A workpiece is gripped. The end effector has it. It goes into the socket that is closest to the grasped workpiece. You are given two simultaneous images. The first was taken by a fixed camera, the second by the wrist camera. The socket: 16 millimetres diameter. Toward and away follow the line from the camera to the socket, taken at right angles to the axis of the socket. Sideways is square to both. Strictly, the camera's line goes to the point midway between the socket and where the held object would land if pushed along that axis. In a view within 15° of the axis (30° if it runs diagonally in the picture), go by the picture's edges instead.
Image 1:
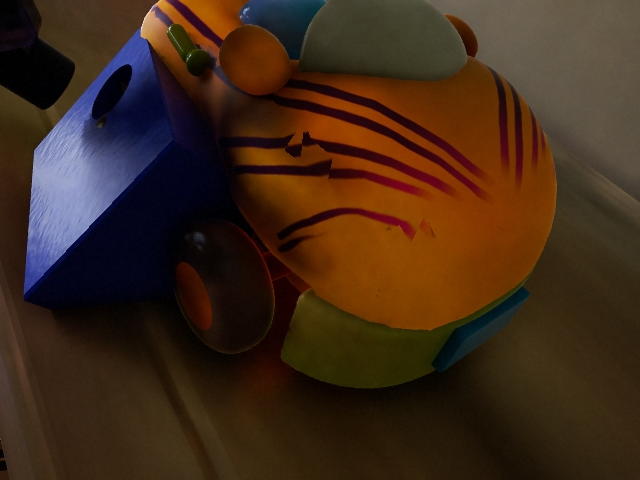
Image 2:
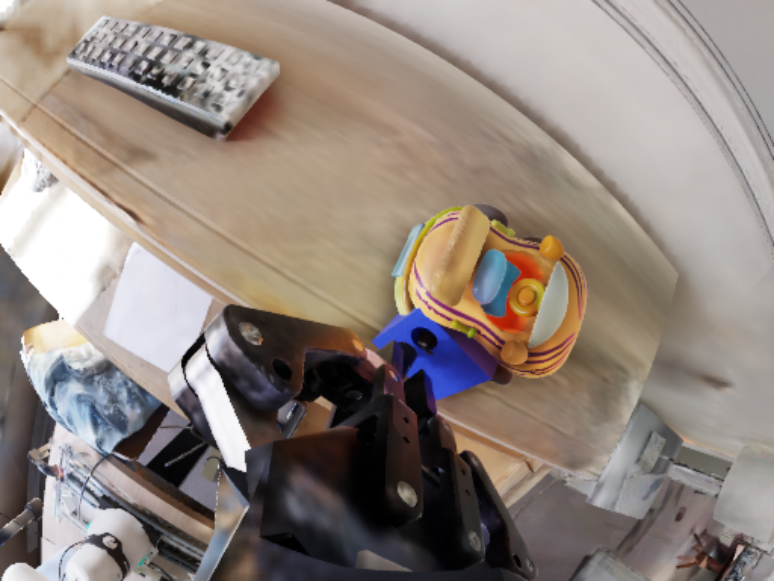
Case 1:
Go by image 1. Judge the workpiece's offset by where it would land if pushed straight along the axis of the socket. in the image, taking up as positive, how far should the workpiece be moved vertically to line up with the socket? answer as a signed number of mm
+6.0 mm
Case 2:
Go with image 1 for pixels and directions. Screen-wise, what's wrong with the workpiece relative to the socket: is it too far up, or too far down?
It's too far down on the screen.
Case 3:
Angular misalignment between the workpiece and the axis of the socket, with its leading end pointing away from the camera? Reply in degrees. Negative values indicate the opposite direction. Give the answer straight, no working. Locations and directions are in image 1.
0
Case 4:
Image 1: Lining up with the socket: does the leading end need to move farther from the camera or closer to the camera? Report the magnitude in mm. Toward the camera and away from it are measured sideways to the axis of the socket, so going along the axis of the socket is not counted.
Closer, 5.2 mm
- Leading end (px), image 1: [58, 86]
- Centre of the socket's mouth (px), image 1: [111, 91]
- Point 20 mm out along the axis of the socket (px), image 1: [31, 37]
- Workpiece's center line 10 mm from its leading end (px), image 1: [17, 59]
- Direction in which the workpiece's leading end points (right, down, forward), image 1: [0.60, 0.41, 0.69]
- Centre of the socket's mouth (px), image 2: [424, 338]
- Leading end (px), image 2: [405, 351]
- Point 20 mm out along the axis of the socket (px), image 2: [408, 363]
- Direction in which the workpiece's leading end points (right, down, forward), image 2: [0.46, -0.53, 0.71]
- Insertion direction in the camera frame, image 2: [0.46, -0.53, 0.71]
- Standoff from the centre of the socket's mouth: 9.0 mm
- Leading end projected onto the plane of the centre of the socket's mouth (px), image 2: [412, 340]
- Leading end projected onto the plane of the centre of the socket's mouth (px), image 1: [92, 107]
